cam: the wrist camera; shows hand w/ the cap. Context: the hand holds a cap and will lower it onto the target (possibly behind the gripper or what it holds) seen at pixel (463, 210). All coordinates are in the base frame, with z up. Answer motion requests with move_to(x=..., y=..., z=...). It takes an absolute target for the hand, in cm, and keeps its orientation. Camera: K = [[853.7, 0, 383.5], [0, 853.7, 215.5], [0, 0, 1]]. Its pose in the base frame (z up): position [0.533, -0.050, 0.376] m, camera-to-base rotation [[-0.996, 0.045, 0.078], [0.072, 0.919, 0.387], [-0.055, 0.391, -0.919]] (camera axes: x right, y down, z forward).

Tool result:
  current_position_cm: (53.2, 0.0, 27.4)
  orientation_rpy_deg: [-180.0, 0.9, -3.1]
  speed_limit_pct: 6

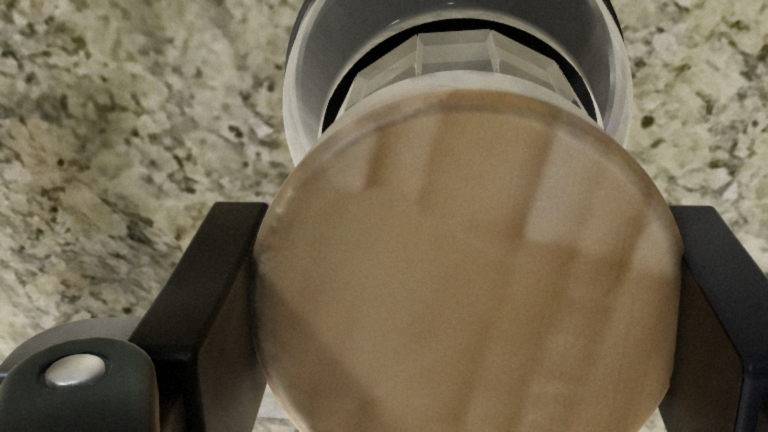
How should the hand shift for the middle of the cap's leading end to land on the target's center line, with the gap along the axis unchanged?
move_to(x=53.1, y=-0.4, z=27.4)
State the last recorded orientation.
[-180.0, 0.9, -3.1]
